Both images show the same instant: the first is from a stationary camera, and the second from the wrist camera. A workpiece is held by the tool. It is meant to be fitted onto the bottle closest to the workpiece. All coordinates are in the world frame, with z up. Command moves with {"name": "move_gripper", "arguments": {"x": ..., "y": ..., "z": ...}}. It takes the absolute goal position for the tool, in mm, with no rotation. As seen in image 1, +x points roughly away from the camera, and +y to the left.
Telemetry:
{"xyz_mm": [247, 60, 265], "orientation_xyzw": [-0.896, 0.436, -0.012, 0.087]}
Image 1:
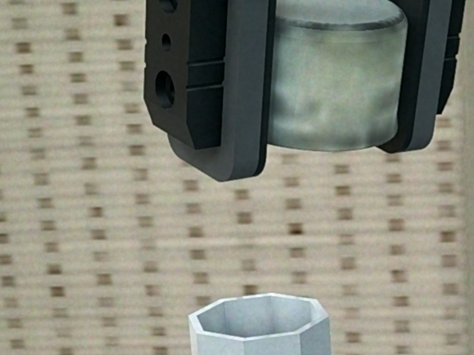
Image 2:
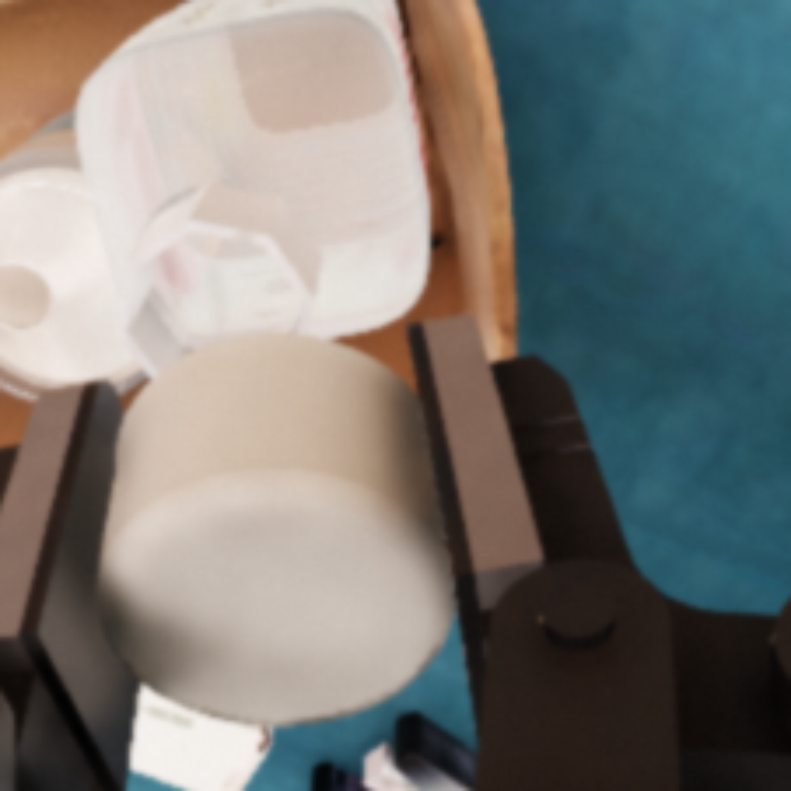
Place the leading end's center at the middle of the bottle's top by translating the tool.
{"name": "move_gripper", "arguments": {"x": 243, "y": 71, "z": 230}}
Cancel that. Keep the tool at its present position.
{"name": "move_gripper", "arguments": {"x": 247, "y": 60, "z": 265}}
